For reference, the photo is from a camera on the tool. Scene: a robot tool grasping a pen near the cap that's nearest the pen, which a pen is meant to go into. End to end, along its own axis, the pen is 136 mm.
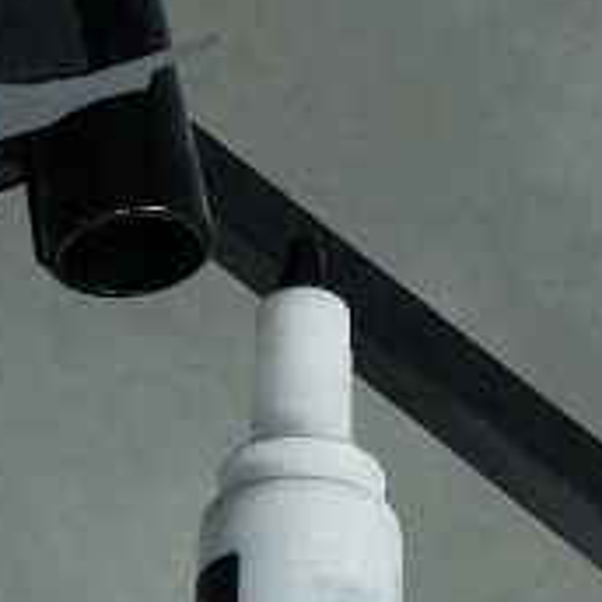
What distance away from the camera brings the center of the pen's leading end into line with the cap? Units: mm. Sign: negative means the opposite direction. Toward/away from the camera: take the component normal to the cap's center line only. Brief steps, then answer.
Leading end at x=304, y=235, cap at x=130, y=256
Gap along the axis ≈ 4.1 mm
Pushed straight in, it lands at x=295, y=190
Its miss has a component of 36.9 px nearer to the camera
Scale that way ≈ 6.28 px/mm
Offset = 36.9 / 6.28 = 5.9 mm
Answer: +5.9

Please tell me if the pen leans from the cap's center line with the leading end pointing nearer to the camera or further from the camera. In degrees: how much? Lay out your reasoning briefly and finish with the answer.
If it were straight, the pen would be seen about 60° from end-on
It's seen about 52° from end-on
Its tail end leans 60 - 52 = 8° nearer to the camera, so its leading end points further from the camera
Answer: 8 degrees further

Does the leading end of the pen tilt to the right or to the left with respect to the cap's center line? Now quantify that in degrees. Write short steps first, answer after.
Leading end at x=304, y=235
20 mm back along its center line: x=300, y=449
If it were straight, that would be at x=347, y=461
The difference has a component of 45.0 px to the left
At about 13.16 px/mm, that's 45.0 / 13.16 = 3.4 mm
Its tail end leans asin(3.4 / 20) = 10° that way, so its leading end points to the right
Answer: 10 degrees right

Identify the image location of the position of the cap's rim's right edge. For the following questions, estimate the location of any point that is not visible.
x=200, y=244

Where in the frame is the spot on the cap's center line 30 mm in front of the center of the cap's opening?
x=182, y=589

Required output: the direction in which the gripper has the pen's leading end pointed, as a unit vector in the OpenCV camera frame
[0.02, -0.89, 0.46]
